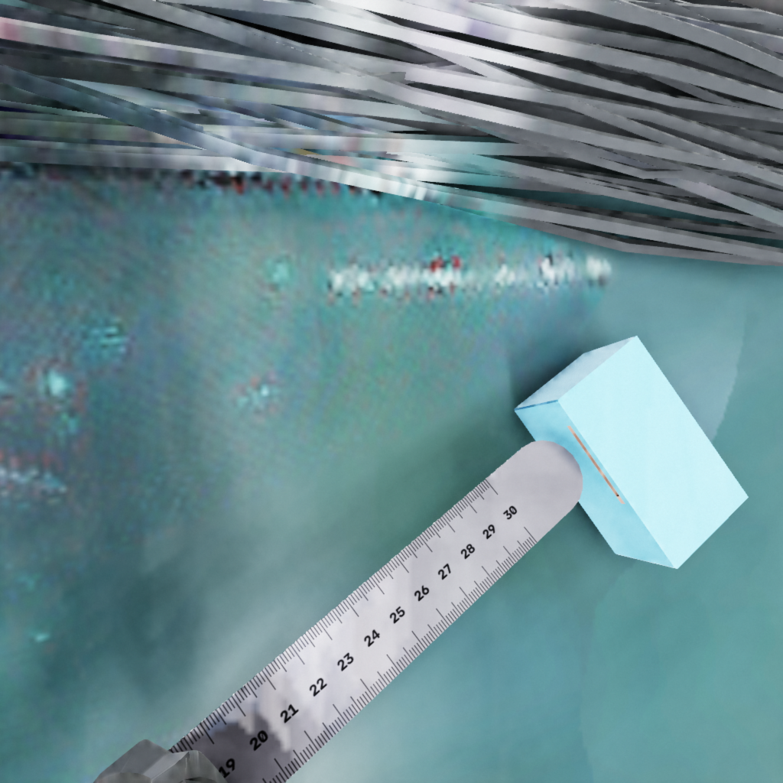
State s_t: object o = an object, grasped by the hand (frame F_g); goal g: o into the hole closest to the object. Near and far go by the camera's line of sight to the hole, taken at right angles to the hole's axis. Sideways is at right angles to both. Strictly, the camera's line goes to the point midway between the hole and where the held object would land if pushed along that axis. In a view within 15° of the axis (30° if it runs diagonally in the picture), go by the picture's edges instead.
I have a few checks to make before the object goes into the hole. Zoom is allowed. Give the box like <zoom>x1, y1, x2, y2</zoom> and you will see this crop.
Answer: <zoom>340, 360, 660, 680</zoom>
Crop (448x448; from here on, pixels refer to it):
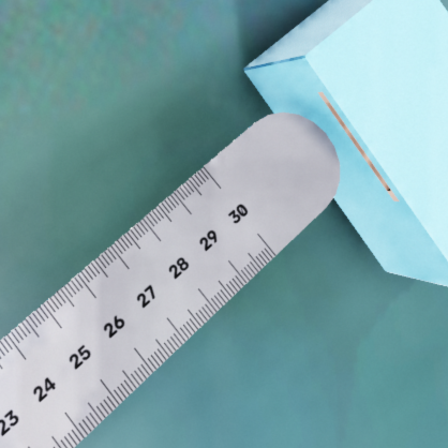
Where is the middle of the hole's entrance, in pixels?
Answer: (358, 146)
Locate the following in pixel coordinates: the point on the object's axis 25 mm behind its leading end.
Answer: (257, 193)
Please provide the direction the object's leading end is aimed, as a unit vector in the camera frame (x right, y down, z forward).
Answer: [0.76, -0.55, 0.35]
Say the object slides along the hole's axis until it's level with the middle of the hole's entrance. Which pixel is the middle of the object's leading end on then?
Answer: (333, 125)
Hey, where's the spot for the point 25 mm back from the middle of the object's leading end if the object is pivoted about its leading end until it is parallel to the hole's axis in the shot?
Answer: (253, 194)
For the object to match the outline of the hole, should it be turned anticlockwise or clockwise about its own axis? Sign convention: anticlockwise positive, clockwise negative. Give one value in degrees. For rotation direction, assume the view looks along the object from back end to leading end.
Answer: -11
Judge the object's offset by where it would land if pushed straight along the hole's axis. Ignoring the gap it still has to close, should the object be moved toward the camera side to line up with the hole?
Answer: Yes
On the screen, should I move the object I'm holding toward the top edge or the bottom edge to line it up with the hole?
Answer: bottom
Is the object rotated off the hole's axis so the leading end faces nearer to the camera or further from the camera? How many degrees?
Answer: further, 5°
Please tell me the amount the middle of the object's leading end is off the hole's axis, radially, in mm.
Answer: 8.0 mm
